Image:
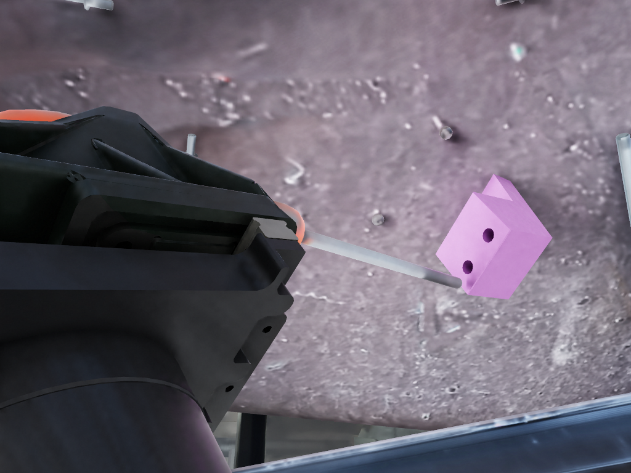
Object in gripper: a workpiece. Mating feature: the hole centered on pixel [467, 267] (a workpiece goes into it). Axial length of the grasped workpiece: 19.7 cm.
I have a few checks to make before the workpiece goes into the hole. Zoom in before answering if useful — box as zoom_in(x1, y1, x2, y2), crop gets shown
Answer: zoom_in(400, 240, 500, 340)
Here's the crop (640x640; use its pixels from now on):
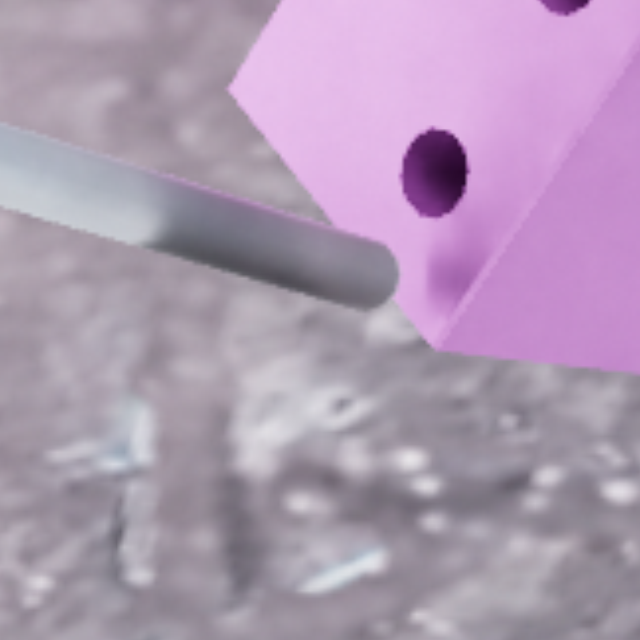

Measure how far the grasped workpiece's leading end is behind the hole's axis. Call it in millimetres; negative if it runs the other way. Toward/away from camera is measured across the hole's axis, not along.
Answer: -1.8

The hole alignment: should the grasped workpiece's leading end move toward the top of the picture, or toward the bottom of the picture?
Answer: Up

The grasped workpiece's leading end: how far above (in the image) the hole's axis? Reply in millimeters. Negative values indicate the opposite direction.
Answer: -8.2

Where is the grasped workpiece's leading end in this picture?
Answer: [382, 280]

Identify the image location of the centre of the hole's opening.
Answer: [434, 173]

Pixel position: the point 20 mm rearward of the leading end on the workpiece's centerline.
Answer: [175, 215]

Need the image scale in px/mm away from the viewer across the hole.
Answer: 9.9

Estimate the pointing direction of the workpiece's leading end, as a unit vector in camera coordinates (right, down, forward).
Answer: [0.83, 0.26, 0.48]

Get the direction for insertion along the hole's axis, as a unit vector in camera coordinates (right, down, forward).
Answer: [0.87, 0.13, 0.48]

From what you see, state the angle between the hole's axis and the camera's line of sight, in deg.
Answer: 46

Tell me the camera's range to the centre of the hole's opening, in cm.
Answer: 27.9 cm

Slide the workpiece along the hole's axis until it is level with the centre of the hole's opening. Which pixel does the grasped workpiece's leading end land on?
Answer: [437, 287]
